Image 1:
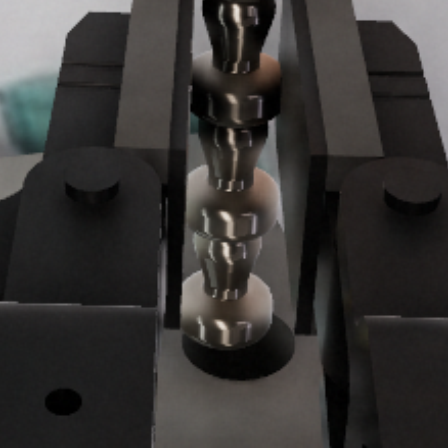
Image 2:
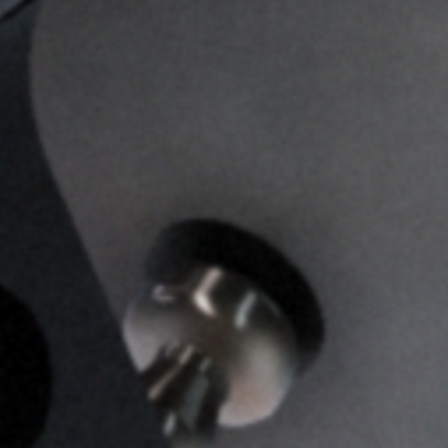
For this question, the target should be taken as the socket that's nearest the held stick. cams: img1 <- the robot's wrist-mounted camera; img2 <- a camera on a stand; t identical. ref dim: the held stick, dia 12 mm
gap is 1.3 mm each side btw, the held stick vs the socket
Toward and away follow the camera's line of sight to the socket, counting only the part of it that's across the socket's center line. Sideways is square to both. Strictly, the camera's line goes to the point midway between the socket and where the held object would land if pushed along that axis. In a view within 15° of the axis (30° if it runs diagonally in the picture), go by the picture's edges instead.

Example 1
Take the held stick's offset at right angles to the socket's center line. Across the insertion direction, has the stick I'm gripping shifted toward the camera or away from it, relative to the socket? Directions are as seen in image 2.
It has shifted toward the camera.
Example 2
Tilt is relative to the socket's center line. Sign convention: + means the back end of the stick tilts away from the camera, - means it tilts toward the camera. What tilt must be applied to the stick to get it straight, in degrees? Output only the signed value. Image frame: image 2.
-3
